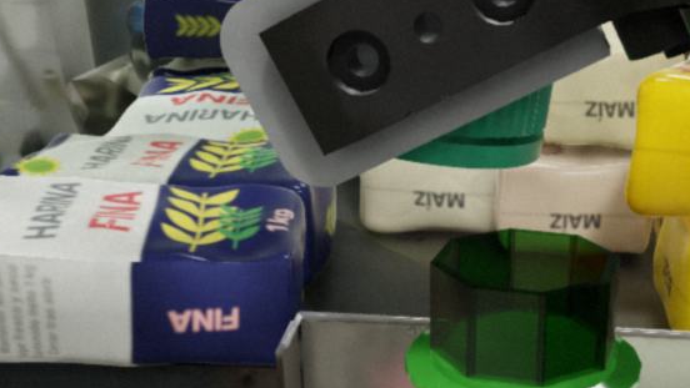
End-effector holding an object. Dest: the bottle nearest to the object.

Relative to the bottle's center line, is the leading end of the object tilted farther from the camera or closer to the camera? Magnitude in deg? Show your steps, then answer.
Leading end at (420, 132)
10 mm back along its center line: (432, 56)
If it were straight, that would be at (420, 55)
The difference has a component of 0.3 px farther from the camera
At about 1.43 px/mm, that's 0.3 / 1.43 = 0.2 mm
Its tail end leans asin(0.2 / 10) = 1° that way, so its leading end points closer to the camera
Answer: Closer, 1 degree
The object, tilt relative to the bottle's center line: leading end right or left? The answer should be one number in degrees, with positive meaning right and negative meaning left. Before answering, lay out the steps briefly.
Leading end at (420, 132)
10 mm back along its center line: (432, 56)
If it were straight, that would be at (420, 55)
The difference has a component of 12.5 px right
At about 7.95 px/mm, that's 12.5 / 7.95 = 1.6 mm
Its tail end leans asin(1.6 / 10) = 9° that way, so its leading end points left
Answer: -9
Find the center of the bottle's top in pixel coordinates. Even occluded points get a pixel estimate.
(526, 259)
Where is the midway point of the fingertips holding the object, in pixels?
(352, 58)
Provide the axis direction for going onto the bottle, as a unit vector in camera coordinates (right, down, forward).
[-0.02, 0.93, 0.37]
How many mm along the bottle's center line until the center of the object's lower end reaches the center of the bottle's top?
17.2 mm
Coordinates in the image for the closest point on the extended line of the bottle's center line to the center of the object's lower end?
(531, 134)
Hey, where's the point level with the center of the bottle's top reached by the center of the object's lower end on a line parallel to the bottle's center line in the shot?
(421, 257)
